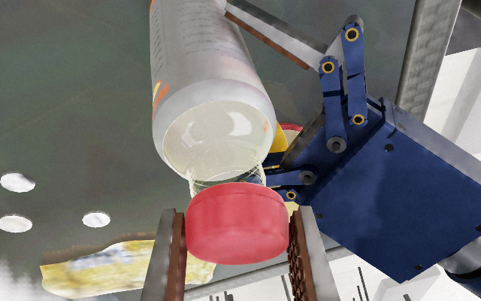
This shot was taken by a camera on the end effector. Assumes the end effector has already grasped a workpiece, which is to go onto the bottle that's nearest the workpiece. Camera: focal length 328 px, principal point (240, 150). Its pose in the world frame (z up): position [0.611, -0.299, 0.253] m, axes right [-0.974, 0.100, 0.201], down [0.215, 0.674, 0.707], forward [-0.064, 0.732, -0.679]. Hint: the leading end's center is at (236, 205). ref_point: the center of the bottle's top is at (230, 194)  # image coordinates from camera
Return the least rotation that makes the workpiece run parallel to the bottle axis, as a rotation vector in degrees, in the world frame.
[6, -10, 0]
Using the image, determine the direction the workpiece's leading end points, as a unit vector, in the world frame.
[-0.18, -0.10, -0.98]
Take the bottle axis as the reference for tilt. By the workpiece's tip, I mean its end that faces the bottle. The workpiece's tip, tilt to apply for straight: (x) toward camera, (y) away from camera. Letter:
y
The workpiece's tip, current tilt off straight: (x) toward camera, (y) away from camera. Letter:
x
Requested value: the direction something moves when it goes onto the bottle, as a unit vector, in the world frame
[0.00, 0.00, -1.00]
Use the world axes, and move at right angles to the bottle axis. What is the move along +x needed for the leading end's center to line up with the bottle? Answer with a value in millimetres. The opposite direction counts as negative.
1.4
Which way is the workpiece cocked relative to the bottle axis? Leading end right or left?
right
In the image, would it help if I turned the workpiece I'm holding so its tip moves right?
No
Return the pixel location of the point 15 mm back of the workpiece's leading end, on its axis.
(237, 242)
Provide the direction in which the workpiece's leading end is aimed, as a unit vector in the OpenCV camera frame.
[-0.03, -0.80, 0.60]
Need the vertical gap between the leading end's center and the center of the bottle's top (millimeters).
5.6 mm
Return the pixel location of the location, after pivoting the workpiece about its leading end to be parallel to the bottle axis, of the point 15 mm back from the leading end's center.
(244, 239)
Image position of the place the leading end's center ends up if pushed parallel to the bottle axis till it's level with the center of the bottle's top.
(233, 193)
